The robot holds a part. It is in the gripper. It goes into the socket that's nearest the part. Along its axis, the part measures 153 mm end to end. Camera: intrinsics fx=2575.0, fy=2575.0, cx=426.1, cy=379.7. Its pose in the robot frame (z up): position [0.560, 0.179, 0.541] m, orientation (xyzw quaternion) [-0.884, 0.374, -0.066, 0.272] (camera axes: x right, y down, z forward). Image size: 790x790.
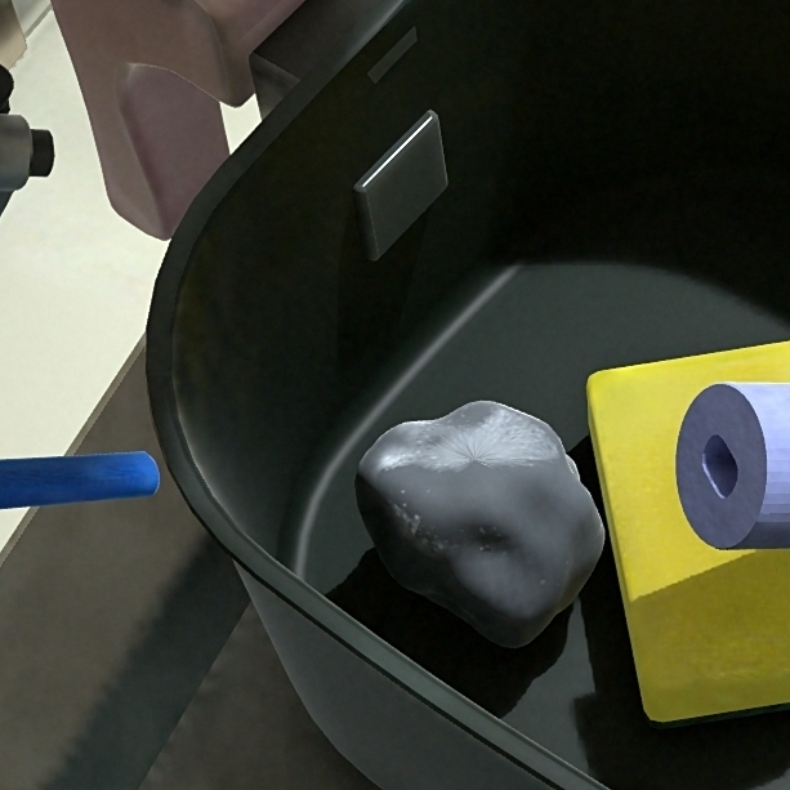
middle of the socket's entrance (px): (720, 466)
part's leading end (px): (155, 473)
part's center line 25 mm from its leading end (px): (18, 482)
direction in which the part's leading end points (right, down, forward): [0.92, -0.05, 0.40]
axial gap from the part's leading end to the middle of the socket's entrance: 124.1 mm
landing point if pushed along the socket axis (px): (735, 468)

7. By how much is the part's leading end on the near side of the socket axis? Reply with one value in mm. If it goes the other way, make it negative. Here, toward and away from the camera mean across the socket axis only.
+5.6

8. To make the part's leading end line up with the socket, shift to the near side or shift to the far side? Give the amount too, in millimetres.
far side, 5.6 mm

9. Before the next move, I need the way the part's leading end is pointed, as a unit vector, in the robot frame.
[0.81, -0.44, -0.39]

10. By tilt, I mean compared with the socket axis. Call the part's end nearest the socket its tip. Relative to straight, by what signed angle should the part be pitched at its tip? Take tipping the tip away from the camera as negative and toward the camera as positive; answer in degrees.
-4°

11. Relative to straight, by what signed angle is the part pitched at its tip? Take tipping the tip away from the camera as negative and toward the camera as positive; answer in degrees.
+4°

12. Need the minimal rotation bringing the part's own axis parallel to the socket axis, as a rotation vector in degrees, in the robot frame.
[2, 5, -1]

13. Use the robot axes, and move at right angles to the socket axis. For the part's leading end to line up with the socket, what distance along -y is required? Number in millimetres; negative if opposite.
-4.1

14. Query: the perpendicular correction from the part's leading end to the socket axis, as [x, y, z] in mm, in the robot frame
[-0.1, 4.1, -3.9]

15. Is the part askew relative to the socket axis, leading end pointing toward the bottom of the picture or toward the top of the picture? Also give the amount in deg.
up, 3°

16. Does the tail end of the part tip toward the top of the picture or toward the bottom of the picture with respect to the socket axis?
down
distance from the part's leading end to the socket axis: 5.6 mm
